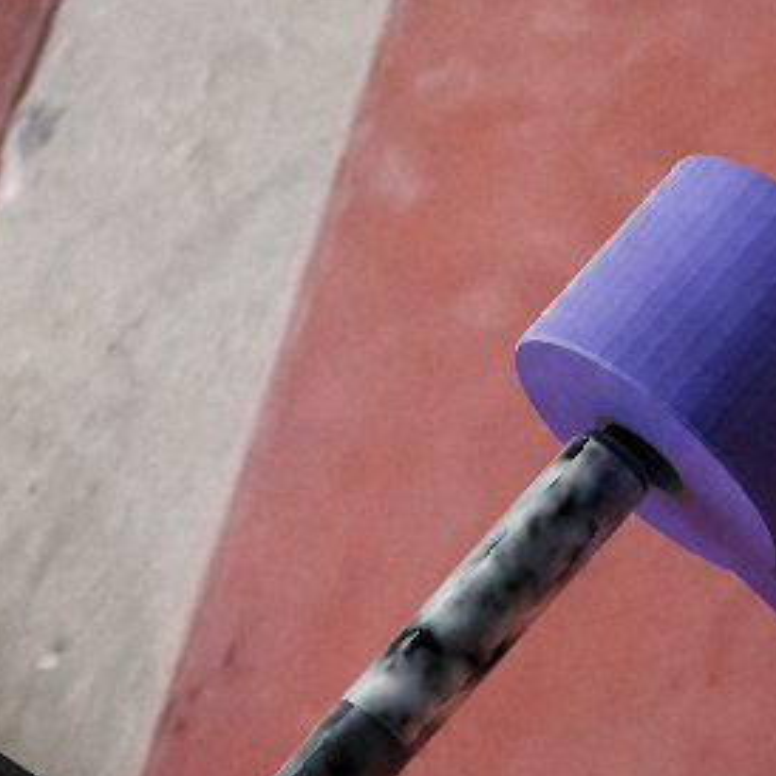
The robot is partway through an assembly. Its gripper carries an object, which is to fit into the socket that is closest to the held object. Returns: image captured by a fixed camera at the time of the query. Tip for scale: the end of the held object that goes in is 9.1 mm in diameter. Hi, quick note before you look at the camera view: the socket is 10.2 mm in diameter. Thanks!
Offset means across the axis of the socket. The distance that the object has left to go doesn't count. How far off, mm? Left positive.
2.1 mm
